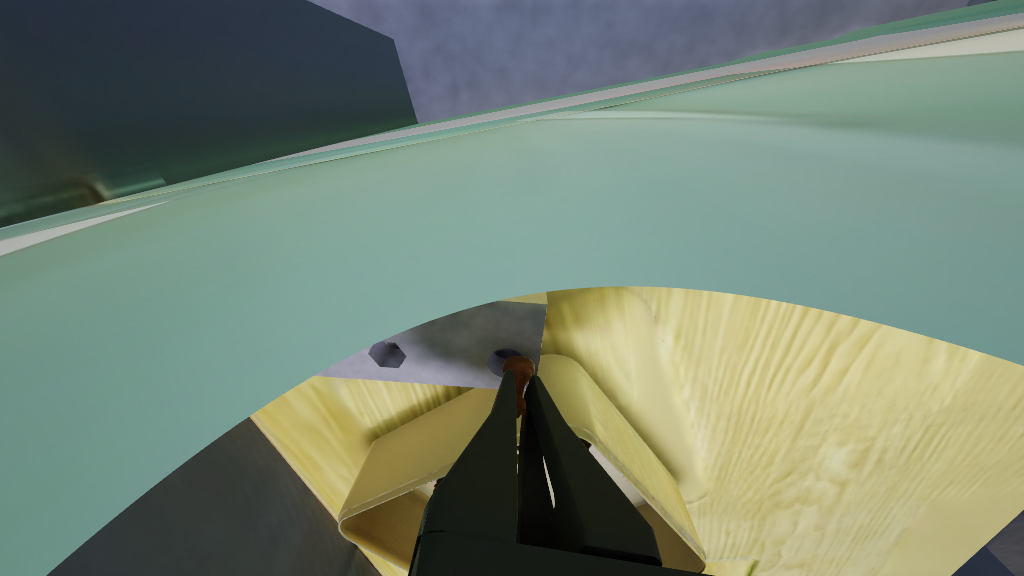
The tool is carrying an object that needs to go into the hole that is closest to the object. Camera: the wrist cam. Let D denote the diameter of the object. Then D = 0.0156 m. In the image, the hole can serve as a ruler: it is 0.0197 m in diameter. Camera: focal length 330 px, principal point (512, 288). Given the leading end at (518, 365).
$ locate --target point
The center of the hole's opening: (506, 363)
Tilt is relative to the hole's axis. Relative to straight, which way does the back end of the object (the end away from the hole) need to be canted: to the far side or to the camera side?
Camera side

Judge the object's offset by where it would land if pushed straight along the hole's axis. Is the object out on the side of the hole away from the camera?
No

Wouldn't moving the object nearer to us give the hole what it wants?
No

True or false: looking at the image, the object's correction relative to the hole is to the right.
False

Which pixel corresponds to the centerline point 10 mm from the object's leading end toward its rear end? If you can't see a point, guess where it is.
(517, 383)

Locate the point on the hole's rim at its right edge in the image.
(526, 364)

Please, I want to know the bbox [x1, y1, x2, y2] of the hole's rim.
[487, 348, 526, 377]

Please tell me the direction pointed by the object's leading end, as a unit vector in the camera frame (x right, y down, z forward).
[0.09, -0.67, 0.74]

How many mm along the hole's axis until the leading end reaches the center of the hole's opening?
5 mm

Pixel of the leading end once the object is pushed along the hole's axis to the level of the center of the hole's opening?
(519, 358)

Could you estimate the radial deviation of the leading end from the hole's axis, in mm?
7
